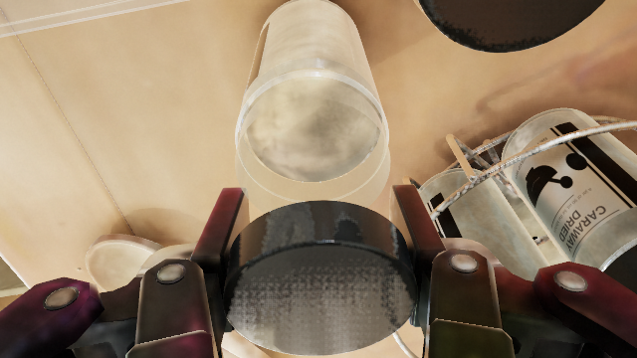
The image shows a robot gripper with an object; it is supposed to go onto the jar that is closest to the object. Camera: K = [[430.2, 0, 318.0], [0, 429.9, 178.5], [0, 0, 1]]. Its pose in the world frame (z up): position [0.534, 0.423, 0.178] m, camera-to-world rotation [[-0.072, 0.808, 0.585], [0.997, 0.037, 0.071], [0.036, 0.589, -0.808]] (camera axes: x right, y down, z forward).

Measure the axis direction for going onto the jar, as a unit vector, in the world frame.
[0.00, 0.00, -1.00]
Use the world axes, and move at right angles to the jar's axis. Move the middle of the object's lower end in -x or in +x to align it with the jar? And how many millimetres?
18 mm -x
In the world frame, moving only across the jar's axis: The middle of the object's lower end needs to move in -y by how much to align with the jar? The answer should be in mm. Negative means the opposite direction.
+2
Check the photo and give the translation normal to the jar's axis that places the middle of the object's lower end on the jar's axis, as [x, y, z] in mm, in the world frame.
[-18.3, -2.2, 0.0]
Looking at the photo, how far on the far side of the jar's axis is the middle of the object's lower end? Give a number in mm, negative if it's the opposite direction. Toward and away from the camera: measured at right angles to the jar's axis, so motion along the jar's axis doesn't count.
+18
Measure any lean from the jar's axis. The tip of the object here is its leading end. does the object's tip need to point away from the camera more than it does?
yes
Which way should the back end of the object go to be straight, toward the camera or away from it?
Toward the camera, by 4°.
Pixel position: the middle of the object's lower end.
(318, 264)
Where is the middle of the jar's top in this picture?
(313, 169)
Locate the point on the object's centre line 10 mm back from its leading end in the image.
(320, 299)
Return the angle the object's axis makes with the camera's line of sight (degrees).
51
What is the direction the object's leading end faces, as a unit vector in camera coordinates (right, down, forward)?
[-0.05, -0.64, 0.77]
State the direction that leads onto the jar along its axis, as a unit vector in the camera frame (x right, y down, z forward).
[-0.04, -0.59, 0.81]
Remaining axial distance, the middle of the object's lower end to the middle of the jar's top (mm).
15 mm
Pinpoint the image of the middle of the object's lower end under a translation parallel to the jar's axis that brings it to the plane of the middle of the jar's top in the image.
(316, 224)
